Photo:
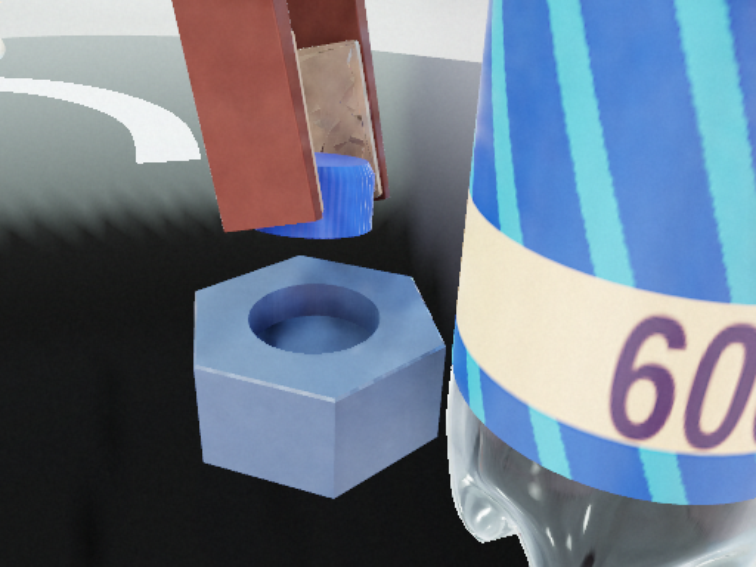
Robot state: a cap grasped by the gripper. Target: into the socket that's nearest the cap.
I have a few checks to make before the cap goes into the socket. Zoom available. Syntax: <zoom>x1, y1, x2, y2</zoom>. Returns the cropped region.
<zoom>200, 120, 480, 400</zoom>
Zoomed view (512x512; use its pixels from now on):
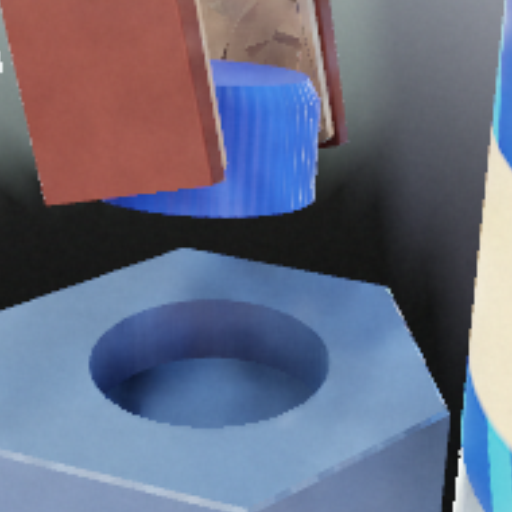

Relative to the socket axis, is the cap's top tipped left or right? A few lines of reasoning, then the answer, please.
Bottom at [200, 191]
10 mm back along its center line: [203, 117]
If it were straight, that would be at [199, 121]
The difference has a component of 3.8 px right
At about 7.69 px/mm, that's 3.8 / 7.69 = 0.5 mm
Its top leans asin(0.5 / 10) = 3° that way, so its bottom points left
Answer: right

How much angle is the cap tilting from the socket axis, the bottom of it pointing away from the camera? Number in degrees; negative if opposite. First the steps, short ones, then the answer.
If it were straight, the cap would be seen about 65° from end-on
It's seen about 78° from end-on
Its top leans 78 - 65 = 13° away from the camera, so its bottom points toward the camera
Answer: -13

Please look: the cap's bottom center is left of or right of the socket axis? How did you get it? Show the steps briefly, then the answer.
Bottom at [200, 191], socket at [210, 358]
Gap along the axis ≈ 16.7 mm
Pushed straight in, it lands at [201, 300]
Its miss has a component of 8.7 px left
Scale that way ≈ 7.46 px/mm
Offset = 8.7 / 7.46 = 1.2 mm
Answer: left

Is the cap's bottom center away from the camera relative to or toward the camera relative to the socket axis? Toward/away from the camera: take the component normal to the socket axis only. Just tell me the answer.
away

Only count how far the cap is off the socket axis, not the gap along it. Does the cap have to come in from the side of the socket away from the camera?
Yes

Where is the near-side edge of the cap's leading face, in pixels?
[201, 216]

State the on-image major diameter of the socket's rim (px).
241

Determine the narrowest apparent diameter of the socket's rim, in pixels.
127

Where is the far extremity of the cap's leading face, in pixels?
[199, 170]

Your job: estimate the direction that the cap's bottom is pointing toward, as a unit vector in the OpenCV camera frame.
[-0.07, 0.96, 0.27]

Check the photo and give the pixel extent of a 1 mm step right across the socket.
7.7

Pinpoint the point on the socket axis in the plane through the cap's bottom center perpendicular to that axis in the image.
[209, 244]

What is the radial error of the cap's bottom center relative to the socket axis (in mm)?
15.4
